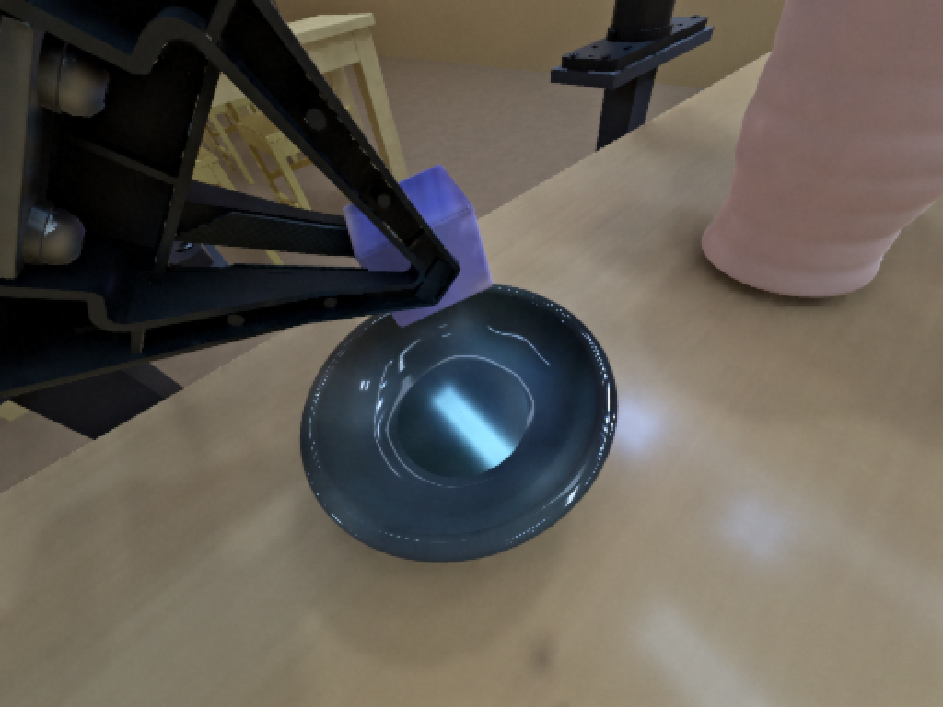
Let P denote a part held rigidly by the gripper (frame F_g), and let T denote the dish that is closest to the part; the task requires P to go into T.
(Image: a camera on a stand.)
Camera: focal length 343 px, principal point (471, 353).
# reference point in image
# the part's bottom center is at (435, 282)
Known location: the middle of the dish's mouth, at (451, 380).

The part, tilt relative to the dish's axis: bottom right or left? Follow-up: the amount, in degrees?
7° right

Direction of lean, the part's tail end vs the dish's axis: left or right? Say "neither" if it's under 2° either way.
Left

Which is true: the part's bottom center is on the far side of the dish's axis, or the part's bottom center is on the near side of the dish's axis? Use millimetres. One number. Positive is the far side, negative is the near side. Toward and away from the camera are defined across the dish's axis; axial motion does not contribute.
31
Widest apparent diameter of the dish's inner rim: 287 px
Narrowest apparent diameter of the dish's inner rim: 238 px
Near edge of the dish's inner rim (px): (489, 526)
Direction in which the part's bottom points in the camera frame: [0.24, 0.56, 0.80]
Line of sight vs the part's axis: 50°

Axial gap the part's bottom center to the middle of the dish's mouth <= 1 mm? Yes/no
No
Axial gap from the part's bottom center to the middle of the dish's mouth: 12 mm
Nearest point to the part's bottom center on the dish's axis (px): (443, 354)
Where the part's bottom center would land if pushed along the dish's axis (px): (442, 310)
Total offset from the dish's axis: 31 mm
